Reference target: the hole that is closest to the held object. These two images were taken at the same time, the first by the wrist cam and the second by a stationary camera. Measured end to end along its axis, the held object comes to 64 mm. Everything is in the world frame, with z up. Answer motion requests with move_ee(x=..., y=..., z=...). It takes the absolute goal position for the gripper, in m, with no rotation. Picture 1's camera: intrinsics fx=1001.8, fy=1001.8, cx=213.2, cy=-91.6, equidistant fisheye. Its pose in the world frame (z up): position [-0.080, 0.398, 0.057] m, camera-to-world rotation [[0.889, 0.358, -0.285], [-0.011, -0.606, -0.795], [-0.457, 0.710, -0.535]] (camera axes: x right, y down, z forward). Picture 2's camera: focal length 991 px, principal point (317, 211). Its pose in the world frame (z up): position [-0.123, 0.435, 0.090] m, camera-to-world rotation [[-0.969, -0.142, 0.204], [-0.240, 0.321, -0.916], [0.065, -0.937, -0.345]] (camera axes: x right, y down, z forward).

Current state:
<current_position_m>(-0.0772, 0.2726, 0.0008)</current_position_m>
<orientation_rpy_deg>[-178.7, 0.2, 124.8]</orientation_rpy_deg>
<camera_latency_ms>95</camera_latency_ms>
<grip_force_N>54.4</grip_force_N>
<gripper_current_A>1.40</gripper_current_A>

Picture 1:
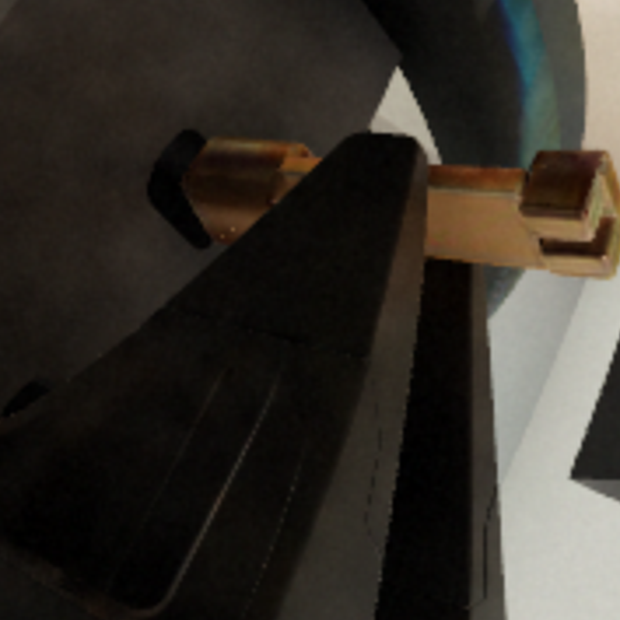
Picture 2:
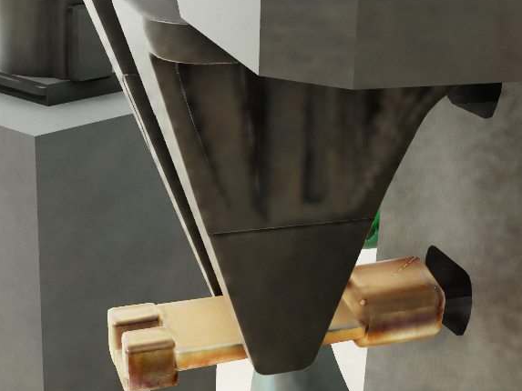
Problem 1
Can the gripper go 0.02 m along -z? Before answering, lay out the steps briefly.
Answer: Now at (-0.0772, 0.2726, 0.0008)
Move by (0.0000, 0.0000, -0.0200)
x: -0.0772 + 0.0000 = -0.0772
y: 0.2726 + 0.0000 = 0.2726
z: 0.0008 - 0.0200 = -0.0192
Final answer: move_ee(x=-0.0772, y=0.2726, z=-0.0192)

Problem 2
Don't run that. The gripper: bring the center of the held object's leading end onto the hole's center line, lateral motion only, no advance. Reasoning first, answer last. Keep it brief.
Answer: Now at (-0.0772, 0.2726, 0.0008)
Move by (0.0001, -0.0001, 0.0001)
x: -0.0772 + 0.0001 = -0.0771
y: 0.2726 - 0.0001 = 0.2725
z: 0.0008 + 0.0001 = 0.0009
Final answer: move_ee(x=-0.0771, y=0.2725, z=0.0009)

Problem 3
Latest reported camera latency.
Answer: 95 ms
